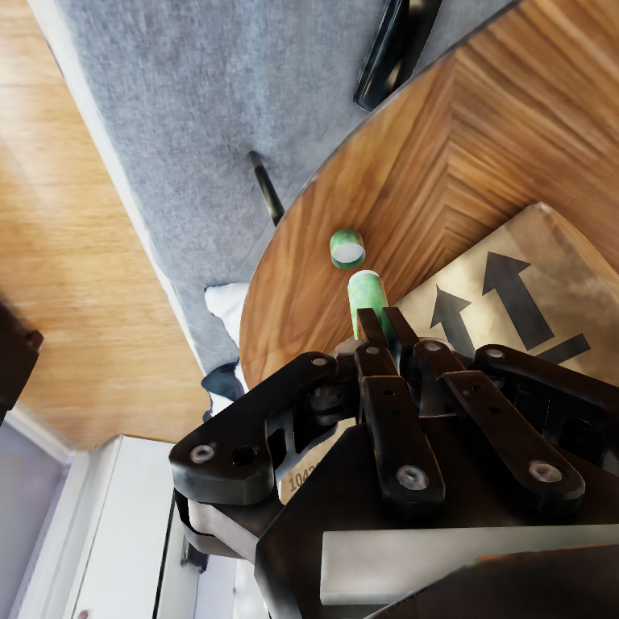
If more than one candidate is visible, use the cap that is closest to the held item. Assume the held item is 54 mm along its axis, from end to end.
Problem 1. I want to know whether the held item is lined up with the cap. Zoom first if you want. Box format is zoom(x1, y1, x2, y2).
zoom(320, 220, 440, 340)
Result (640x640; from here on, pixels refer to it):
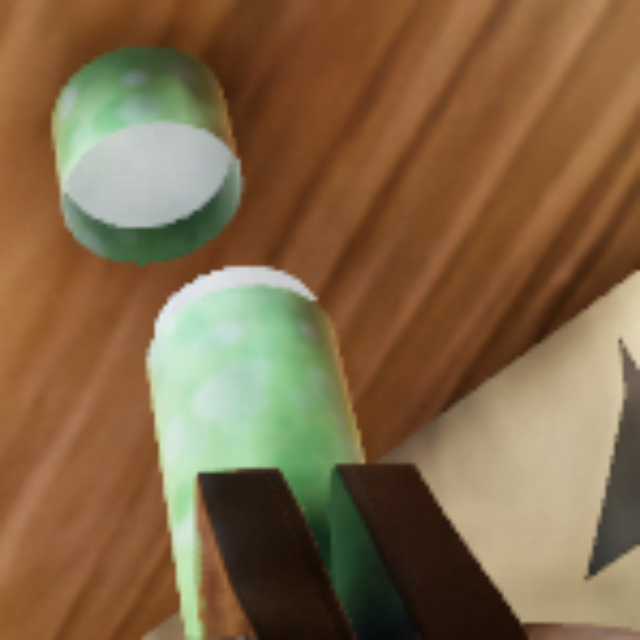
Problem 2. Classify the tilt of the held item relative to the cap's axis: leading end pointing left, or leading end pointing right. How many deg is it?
0.2 degrees right
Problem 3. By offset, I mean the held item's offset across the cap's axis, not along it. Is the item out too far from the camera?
Yes
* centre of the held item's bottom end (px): (234, 320)
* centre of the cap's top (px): (147, 166)
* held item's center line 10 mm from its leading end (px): (249, 394)
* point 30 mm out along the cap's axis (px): (183, 372)
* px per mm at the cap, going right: 9.9
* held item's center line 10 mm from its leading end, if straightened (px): (249, 393)
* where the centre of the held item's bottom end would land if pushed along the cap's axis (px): (210, 200)
